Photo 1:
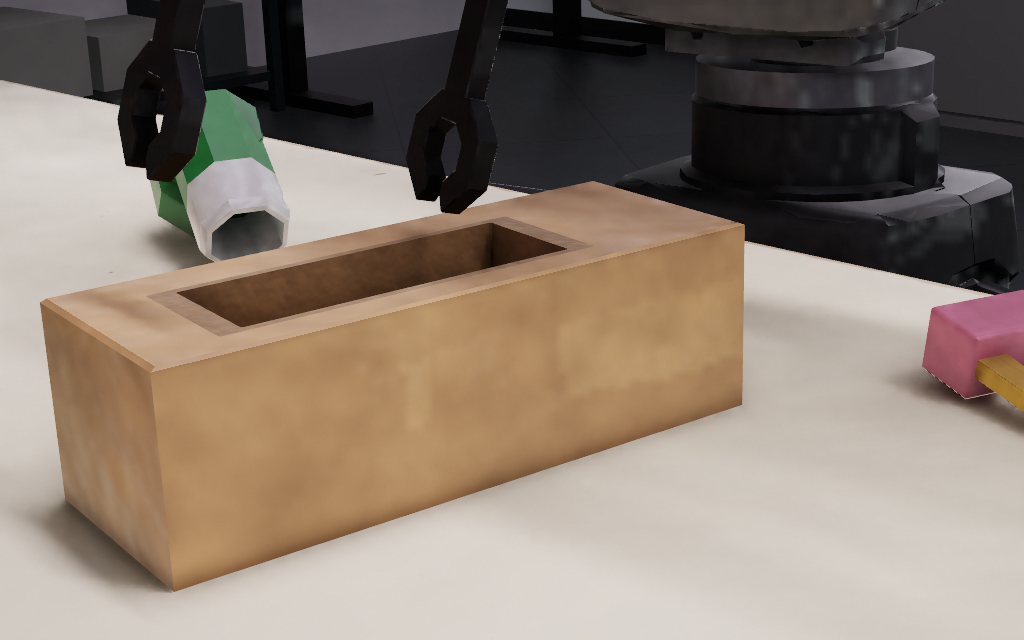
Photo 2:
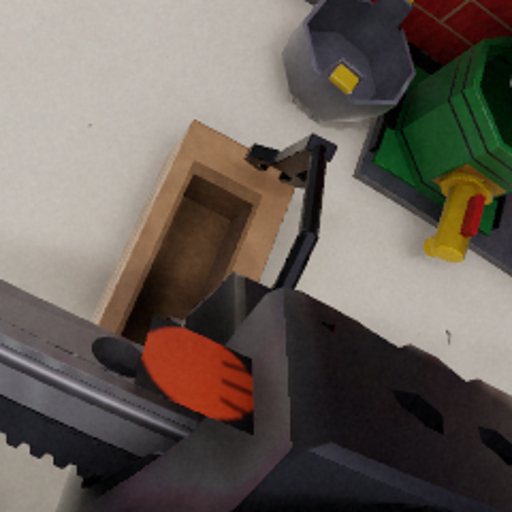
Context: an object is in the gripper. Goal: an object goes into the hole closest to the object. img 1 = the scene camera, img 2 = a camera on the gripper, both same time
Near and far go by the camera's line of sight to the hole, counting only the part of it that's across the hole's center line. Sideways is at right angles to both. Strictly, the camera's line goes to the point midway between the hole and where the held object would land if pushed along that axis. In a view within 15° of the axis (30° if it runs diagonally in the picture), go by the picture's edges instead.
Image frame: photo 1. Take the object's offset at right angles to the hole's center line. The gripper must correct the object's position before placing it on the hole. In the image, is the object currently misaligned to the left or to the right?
To the left

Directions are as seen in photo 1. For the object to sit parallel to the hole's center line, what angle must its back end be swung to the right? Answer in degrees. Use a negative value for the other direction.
-16

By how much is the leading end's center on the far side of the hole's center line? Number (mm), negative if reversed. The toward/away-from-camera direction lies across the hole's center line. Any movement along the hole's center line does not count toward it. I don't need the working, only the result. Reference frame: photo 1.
3

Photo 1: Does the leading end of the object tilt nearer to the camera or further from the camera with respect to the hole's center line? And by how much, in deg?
nearer, 4°
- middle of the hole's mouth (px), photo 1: (377, 270)
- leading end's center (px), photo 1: (302, 191)
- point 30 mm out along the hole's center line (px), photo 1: (367, 99)
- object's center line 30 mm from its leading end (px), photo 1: (339, 19)
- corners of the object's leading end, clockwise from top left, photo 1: (120, 163), (430, 199), (465, 216), (150, 182)
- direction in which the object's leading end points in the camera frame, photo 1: [-0.24, 0.94, 0.22]
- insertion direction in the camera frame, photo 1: [0.03, 0.95, 0.32]
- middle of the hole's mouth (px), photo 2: (187, 272)
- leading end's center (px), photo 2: (233, 251)
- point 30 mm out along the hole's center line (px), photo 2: (215, 256)
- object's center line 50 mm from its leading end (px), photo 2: (264, 256)
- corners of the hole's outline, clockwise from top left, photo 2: (193, 173), (253, 204), (182, 377), (115, 347)
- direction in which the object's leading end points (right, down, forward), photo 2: [-0.10, -0.06, 0.99]
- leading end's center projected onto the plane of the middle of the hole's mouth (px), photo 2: (219, 258)
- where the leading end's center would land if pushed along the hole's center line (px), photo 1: (307, 270)

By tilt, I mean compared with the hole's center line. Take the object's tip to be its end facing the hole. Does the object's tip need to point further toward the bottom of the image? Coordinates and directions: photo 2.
Yes

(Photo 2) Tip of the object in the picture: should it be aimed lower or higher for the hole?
lower

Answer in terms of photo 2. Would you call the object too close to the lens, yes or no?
No

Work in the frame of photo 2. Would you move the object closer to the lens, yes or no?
Yes
